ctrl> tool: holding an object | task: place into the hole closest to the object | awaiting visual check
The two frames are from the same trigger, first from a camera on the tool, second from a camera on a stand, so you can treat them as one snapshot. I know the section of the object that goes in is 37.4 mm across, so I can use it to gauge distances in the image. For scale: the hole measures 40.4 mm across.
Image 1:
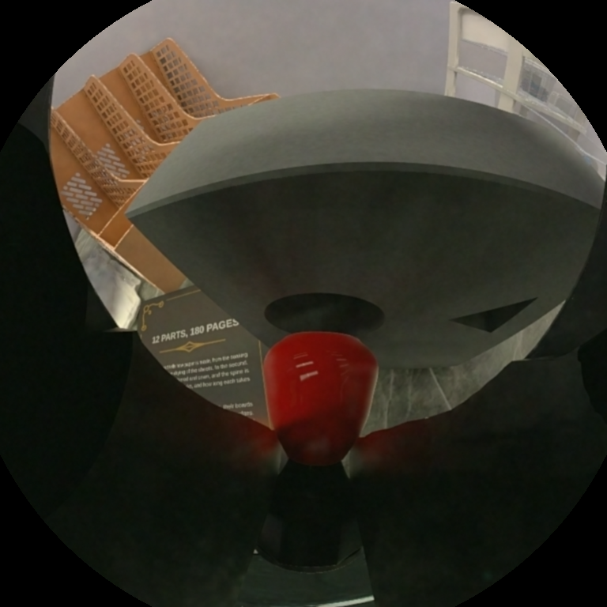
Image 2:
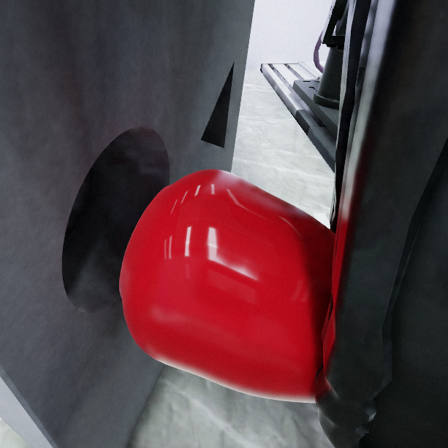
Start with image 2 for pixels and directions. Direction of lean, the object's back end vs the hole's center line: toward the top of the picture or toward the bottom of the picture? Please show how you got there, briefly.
Leading end at (145, 238)
30 mm back along its center line: (295, 307)
If it were straight, that would be at (301, 297)
The difference has a component of 12.1 px toward the bottom of the picture
At about 5.96 px/mm, that's 12.1 / 5.96 = 2.0 mm
Its back end leans asin(2.0 / 30) = 4° that way, so its leading end points toward the top of the picture
Answer: down
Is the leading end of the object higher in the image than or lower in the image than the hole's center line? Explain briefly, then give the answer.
Leading end at (145, 238), hole at (129, 220)
Gap along the axis ≈ 4.5 mm
Pushed straight in, it lands at (128, 231)
Its miss has a component of 11.3 px toward the bottom of the picture
Scale that way ≈ 4.62 px/mm
Offset = 11.3 / 4.62 = 2.4 mm
Answer: lower
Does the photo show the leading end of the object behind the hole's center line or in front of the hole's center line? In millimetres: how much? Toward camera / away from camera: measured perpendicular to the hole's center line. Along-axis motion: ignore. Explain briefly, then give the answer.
Image 2: leading end at (145, 238), hole at (129, 220)
Image 1: leading end at (322, 336), hole at (324, 321)
Let g be the gap along the axis, d the offset away from image 2's camera, and s the offset downward in image 2
s ≈ 2.5 mm
In image 2 it looks 4.7 mm out along the axis: 0.9 g + 0.44 d - 0.01 s = 4.7
In image 1 it looks -0.5 mm across the axis (right is positive): 0.75 d - 0.66 s = -0.5
Solving: g = 4.5 mm, d = 1.5 mm
Answer: 1.5 mm behind
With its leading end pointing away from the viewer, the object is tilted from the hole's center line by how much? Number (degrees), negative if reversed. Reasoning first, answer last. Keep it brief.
Leading end at (145, 238)
30 mm back along its center line: (295, 307)
If it were straight, that would be at (301, 297)
The difference has a component of 1.7 px away from the viewer
At about 0.74 px/mm, that's 1.7 / 0.74 = 2.3 mm
Its back end leans asin(2.3 / 30) = 4° that way, so its leading end points toward the viewer
Answer: -4
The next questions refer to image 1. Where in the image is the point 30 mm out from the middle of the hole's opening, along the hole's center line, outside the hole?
(318, 413)
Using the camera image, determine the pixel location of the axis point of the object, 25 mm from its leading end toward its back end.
(318, 410)
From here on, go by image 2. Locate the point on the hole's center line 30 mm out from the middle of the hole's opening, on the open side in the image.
(276, 272)
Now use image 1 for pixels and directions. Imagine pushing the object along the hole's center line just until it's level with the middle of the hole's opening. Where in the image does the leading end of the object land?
(323, 324)
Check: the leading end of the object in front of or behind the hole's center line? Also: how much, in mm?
2.9 mm behind
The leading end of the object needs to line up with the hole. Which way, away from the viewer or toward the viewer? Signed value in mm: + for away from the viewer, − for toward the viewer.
-2.9
